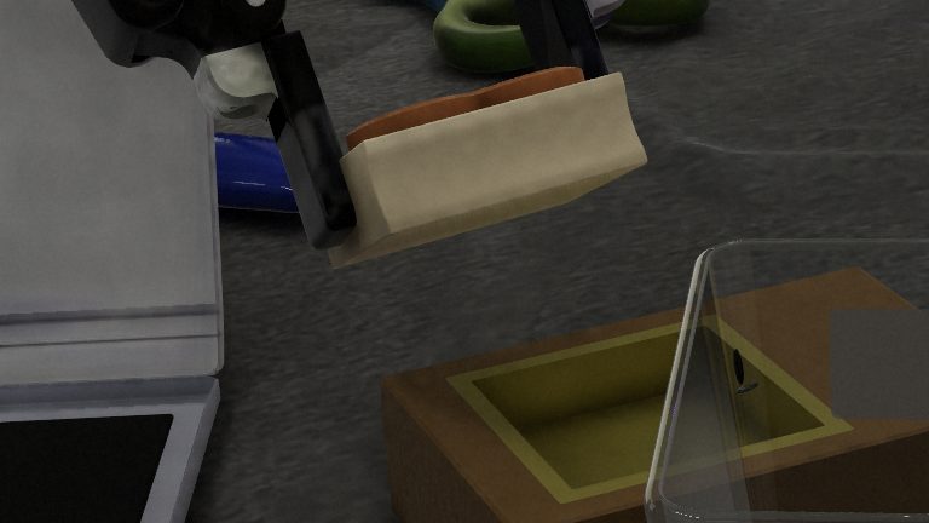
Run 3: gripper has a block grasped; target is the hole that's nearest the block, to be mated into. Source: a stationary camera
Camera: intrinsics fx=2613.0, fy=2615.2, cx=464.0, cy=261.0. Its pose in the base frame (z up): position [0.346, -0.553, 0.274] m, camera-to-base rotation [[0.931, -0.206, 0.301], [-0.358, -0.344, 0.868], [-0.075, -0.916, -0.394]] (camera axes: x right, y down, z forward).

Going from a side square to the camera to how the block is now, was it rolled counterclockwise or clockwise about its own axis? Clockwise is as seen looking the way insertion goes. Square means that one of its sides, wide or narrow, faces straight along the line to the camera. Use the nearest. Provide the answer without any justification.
counterclockwise

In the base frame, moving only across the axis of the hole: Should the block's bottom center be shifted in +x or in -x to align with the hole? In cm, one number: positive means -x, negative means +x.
-2.36

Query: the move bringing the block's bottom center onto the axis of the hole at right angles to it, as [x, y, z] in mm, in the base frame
[23.6, -16.4, 0.0]

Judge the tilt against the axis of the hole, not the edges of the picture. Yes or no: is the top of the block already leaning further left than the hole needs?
yes

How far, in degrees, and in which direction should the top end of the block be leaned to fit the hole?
13.1° to the right

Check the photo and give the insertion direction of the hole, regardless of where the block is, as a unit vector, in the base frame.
[0.00, 0.00, -1.00]

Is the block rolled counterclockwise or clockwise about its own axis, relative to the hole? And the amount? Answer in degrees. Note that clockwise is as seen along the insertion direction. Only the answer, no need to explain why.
0.6° clockwise

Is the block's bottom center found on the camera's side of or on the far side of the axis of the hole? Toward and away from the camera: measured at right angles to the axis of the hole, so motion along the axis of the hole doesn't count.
far side

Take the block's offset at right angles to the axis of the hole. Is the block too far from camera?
Yes

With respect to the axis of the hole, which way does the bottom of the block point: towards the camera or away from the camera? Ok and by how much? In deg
25.6° towards

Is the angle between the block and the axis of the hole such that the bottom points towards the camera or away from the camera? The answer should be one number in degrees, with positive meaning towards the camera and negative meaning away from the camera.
25.6

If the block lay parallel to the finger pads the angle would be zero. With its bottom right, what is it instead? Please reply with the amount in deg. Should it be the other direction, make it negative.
0.1
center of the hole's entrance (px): [643, 402]
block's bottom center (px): [485, 217]
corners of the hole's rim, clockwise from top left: [470, 381], [705, 325], [825, 425], [572, 489]
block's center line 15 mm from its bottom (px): [462, 142]
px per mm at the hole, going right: 5.2
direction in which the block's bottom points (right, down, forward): [0.29, 0.96, -0.05]
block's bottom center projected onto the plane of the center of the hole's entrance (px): [499, 396]
